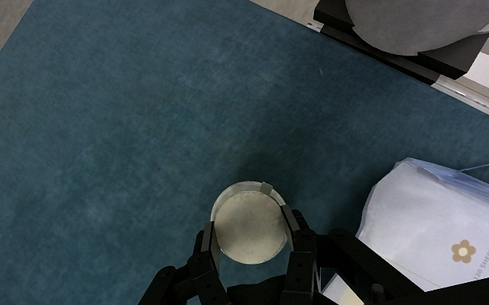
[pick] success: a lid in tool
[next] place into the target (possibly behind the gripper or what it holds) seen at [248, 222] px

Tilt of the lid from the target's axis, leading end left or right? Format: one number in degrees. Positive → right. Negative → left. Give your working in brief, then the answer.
Leading end at (249, 221)
10 mm back along its center line: (249, 224)
If it were straight, that would be at (247, 223)
The difference has a component of 2.1 px right
At about 1.25 px/mm, that's 2.1 / 1.25 = 1.7 mm
Its back end leans asin(1.7 / 10) = 10° that way, so its leading end points left
Answer: -10
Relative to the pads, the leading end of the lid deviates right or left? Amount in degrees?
0°
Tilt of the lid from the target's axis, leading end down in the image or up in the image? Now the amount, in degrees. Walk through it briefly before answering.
Leading end at (249, 221)
10 mm back along its center line: (249, 224)
If it were straight, that would be at (247, 223)
The difference has a component of 0.9 px down in the image
At about 1.29 px/mm, that's 0.9 / 1.29 = 0.7 mm
Its back end leans asin(0.7 / 10) = 4° that way, so its leading end points up in the image
Answer: up, 4°
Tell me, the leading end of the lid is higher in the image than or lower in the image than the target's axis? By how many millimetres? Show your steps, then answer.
Leading end at (249, 221), target at (248, 222)
Gap along the axis ≈ 17.6 mm
Pushed straight in, it lands at (252, 218)
Its miss has a component of 3.7 px up in the image
Scale that way ≈ 1.13 px/mm
Offset = 3.7 / 1.13 = 3.3 mm
Answer: higher, 3.3 mm
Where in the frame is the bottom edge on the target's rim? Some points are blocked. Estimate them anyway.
(249, 261)
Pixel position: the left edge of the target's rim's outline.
(212, 221)
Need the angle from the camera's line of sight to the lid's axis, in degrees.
13°
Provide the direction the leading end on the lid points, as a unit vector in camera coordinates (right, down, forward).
[0.01, 0.05, 1.00]
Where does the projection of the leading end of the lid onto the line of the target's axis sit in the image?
(245, 225)
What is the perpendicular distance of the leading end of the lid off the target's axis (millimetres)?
4.6 mm
